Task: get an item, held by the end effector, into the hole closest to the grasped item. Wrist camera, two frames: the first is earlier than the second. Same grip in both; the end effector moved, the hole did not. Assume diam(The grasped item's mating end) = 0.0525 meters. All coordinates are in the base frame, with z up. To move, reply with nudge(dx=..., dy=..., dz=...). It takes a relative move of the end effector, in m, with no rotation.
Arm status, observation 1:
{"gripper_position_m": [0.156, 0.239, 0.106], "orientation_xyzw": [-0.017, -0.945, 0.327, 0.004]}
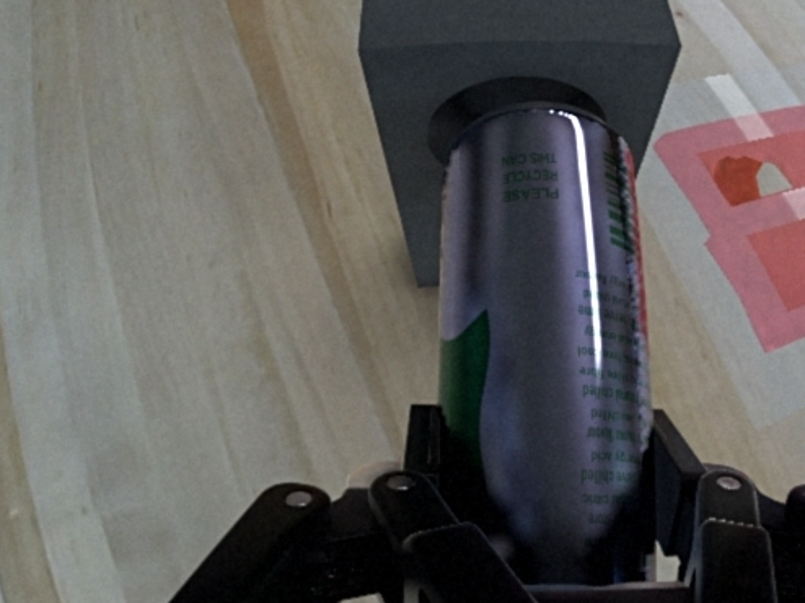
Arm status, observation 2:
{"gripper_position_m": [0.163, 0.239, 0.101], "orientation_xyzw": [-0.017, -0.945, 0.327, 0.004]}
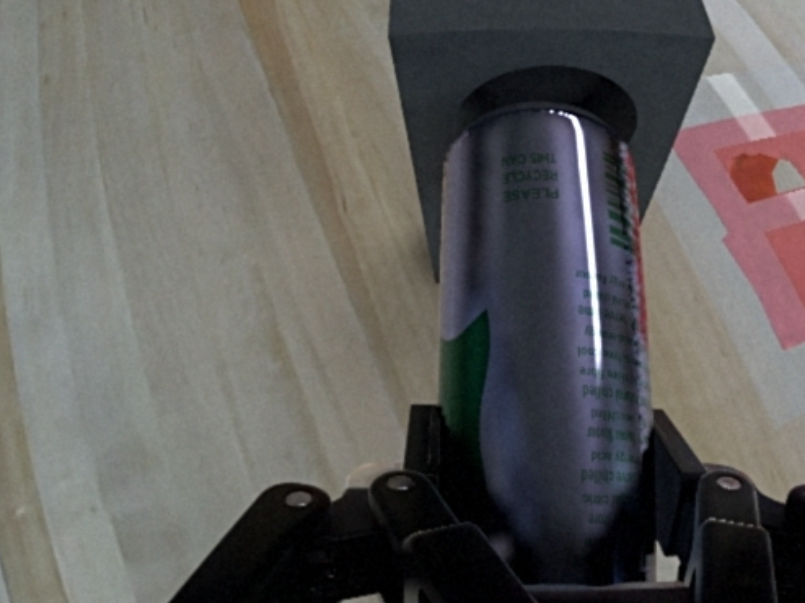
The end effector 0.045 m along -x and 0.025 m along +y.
nudge(dx=-0.045, dy=0.025, dz=0.000)
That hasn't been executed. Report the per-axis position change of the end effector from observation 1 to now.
[0.007, 0.000, -0.005]
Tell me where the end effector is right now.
[0.163, 0.239, 0.101]
